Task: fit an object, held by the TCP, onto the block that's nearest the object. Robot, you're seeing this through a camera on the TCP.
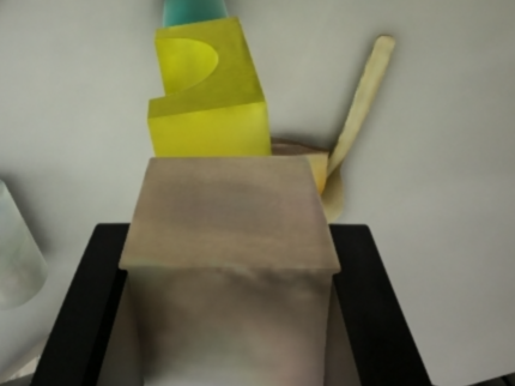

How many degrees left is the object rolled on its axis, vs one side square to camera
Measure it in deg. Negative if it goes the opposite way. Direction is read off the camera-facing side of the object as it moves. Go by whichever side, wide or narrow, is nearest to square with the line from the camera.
1
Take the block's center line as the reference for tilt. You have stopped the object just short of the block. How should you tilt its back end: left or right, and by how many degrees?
Right, 5°
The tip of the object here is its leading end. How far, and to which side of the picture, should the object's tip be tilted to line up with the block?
5° to the left
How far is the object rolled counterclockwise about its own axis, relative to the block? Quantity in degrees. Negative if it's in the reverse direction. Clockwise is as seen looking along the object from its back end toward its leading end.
-6
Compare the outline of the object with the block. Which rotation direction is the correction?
Counterclockwise
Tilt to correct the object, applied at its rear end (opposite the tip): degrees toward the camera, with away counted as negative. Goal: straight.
-6°
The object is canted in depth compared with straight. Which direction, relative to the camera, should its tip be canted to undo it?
Toward the camera
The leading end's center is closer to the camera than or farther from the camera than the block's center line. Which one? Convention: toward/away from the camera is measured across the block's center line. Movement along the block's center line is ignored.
closer
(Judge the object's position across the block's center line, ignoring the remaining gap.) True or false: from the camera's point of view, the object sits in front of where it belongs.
True
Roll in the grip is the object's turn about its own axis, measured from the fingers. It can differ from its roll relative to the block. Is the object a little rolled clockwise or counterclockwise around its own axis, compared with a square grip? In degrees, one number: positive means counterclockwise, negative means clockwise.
0
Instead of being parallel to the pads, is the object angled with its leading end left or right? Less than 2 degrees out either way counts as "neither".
neither
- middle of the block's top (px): (214, 159)
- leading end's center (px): (229, 219)
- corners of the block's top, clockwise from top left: (145, 118), (267, 101), (275, 195), (167, 210)
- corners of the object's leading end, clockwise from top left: (148, 155), (308, 153), (302, 278), (161, 276)
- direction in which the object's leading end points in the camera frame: [0.08, -0.41, 0.91]
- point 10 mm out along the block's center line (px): (216, 184)
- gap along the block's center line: 32.0 mm
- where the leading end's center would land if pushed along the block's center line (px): (216, 128)
